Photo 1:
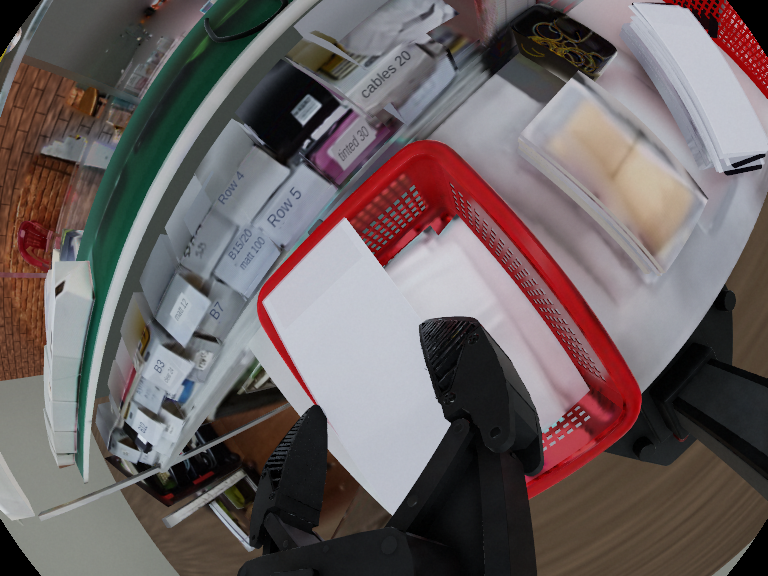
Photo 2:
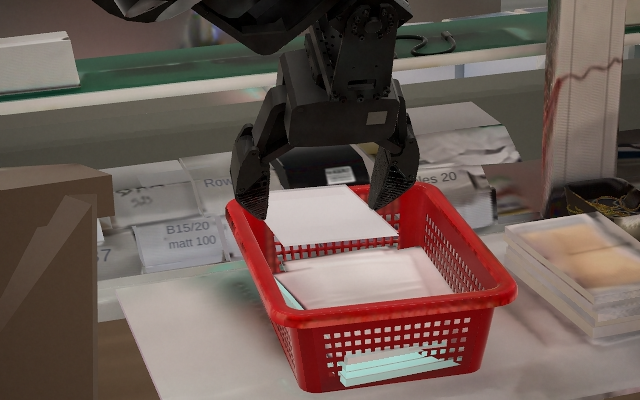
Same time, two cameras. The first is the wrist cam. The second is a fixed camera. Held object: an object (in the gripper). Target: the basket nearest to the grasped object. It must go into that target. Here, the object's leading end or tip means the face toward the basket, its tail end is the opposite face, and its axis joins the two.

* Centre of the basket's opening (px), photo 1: (439, 363)
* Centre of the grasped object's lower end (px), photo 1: (368, 371)
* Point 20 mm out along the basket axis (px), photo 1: (434, 371)
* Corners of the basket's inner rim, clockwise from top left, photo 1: (264, 305), (425, 146), (635, 411), (438, 529)
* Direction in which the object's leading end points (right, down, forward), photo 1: [0.40, 0.11, 0.91]
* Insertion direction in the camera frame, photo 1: [0.33, 0.00, 0.95]
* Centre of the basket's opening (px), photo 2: (363, 242)
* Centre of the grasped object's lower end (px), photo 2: (316, 214)
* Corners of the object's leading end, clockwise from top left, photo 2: (244, 195), (345, 186), (398, 235), (283, 246)
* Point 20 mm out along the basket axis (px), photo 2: (362, 218)
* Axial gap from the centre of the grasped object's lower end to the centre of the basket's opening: 18.8 mm
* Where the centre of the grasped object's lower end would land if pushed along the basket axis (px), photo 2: (317, 235)
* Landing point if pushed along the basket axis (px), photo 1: (379, 364)

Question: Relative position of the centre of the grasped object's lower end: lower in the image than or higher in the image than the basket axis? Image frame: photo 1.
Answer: Lower

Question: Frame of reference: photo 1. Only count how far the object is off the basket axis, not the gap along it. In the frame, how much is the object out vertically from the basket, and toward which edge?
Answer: 3.4 mm, toward the bottom edge

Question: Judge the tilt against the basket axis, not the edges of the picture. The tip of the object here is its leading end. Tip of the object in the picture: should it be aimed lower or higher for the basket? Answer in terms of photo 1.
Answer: higher

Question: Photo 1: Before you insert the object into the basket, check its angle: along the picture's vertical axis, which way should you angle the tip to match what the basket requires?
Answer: Up

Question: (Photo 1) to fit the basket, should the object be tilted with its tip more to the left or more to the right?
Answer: left

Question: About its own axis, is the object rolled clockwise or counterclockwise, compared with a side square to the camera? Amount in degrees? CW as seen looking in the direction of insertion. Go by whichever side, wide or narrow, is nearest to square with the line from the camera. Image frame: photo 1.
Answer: Counterclockwise, 18°

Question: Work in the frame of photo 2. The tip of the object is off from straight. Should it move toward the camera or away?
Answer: away

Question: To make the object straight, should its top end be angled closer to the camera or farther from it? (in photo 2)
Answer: It should be angled closer to the camera.

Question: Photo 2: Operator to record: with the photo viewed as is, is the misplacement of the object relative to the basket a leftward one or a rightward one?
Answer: Leftward

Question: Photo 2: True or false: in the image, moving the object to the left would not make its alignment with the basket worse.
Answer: False
